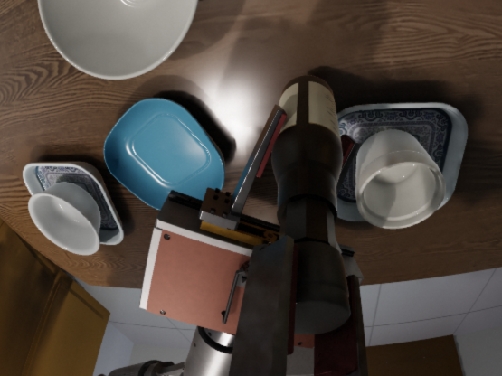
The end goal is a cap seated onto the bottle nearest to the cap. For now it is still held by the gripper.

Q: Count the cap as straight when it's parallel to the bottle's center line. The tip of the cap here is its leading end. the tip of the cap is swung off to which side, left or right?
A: left
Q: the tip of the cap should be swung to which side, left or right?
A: right
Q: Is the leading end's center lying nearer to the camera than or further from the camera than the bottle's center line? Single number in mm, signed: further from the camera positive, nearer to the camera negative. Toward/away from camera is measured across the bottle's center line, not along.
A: -0.3
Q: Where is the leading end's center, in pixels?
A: (307, 264)
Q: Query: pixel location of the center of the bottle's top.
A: (307, 255)
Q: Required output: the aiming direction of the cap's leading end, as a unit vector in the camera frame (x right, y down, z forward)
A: [-0.09, -0.64, 0.76]
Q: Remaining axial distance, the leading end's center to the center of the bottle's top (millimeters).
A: 5.3 mm
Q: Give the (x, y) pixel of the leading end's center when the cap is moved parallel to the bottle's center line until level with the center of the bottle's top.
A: (307, 255)
